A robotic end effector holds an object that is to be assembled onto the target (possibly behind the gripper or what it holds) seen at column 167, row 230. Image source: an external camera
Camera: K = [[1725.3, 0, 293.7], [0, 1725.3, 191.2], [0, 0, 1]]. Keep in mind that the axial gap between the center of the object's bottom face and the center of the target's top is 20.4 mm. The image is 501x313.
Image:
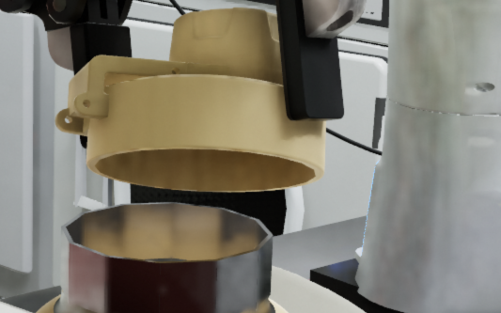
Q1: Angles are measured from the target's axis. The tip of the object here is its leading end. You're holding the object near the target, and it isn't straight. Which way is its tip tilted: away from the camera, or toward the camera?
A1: toward
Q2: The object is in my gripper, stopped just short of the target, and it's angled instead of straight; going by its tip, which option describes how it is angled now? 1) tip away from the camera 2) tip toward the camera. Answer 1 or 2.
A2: 2
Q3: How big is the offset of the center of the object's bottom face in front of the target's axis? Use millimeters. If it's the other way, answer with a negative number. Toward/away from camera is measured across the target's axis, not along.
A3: 6.2
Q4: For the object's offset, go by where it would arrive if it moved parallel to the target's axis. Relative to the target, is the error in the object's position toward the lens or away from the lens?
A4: Toward the lens
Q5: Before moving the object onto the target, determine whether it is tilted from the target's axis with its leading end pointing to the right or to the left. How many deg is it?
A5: Left, 1°
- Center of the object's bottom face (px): (205, 171)
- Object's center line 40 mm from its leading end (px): (210, 39)
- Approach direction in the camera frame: [-0.04, 0.96, 0.26]
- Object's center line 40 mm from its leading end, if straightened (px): (209, 36)
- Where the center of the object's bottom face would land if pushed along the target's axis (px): (203, 237)
